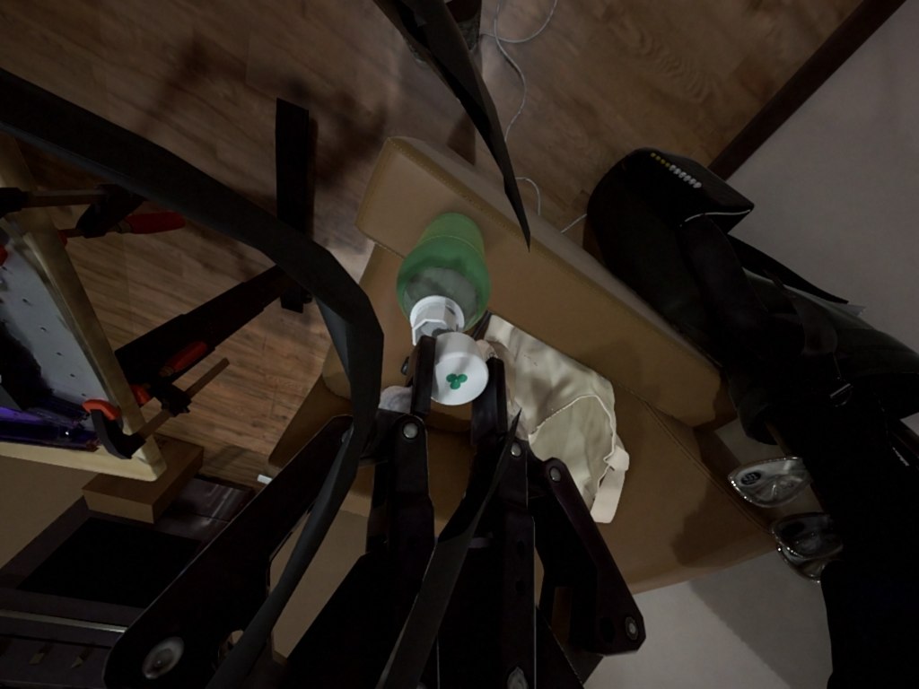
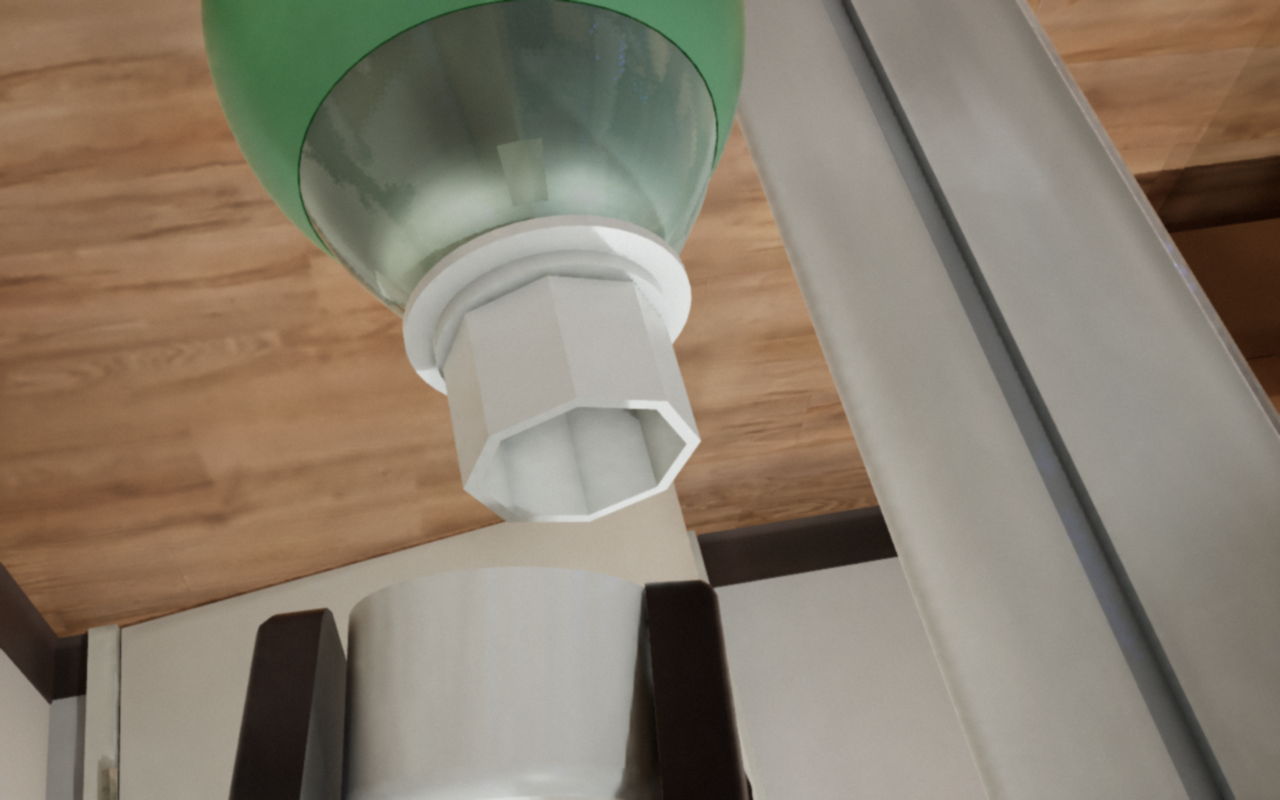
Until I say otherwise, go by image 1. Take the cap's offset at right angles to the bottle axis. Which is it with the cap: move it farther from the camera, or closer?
Move it closer to the camera, 1.3 mm.
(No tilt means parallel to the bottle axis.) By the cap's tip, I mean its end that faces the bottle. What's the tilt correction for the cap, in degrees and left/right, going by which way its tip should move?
10° right
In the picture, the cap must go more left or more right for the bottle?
More left
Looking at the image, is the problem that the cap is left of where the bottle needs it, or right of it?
It's right of it.
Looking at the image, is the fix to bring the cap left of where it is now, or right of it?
The fix is to bring it left.
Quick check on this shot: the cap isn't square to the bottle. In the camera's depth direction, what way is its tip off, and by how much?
Away from the camera, 4°
